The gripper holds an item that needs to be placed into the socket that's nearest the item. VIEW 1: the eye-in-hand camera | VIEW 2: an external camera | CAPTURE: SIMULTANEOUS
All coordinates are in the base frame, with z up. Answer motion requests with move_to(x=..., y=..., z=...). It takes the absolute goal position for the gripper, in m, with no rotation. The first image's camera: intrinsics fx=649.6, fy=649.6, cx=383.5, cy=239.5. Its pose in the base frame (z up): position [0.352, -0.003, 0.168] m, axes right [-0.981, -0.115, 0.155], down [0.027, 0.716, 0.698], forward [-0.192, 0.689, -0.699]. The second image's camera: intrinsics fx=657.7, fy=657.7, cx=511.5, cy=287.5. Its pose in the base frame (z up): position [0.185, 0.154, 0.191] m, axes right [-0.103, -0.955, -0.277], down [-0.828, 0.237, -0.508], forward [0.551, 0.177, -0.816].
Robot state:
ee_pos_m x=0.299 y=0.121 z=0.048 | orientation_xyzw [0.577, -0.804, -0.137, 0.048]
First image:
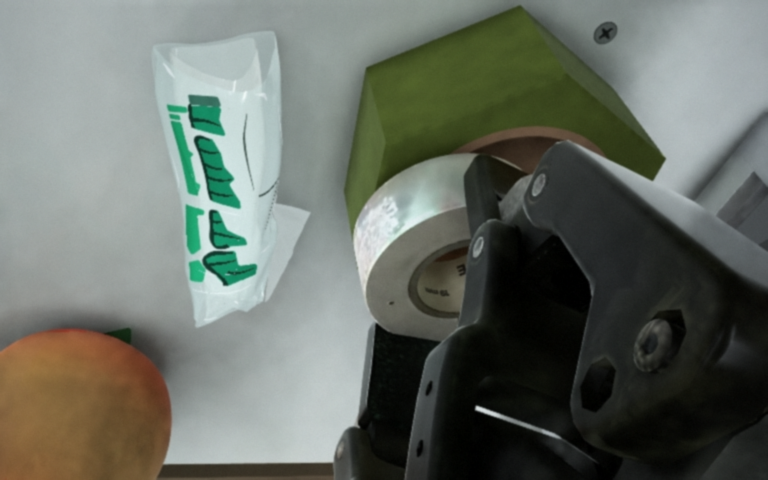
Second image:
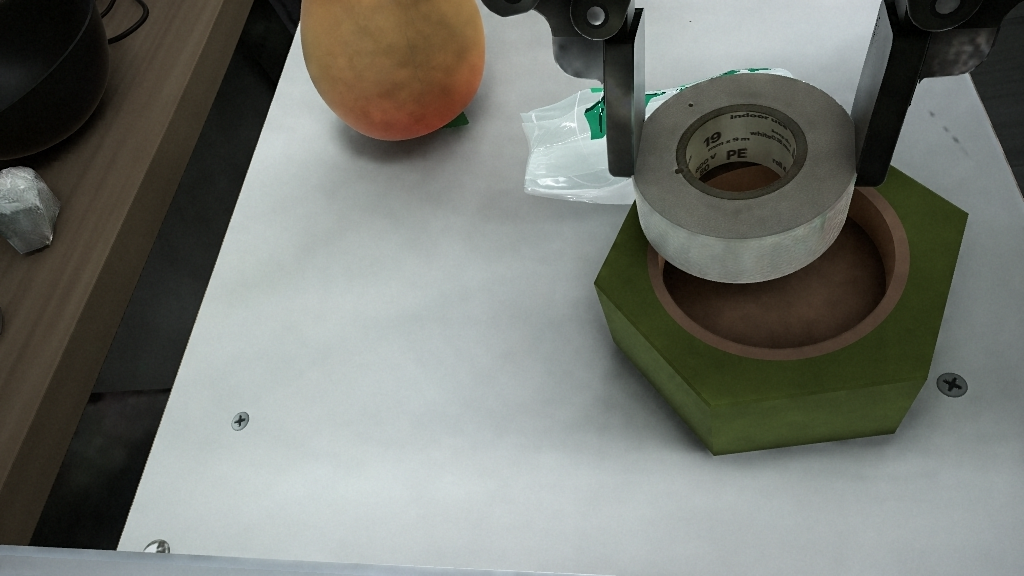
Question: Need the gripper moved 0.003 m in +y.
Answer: move_to(x=0.299, y=0.124, z=0.048)
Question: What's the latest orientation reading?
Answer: [0.577, -0.804, -0.137, 0.048]
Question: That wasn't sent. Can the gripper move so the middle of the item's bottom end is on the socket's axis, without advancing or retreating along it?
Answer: move_to(x=0.281, y=0.118, z=0.048)
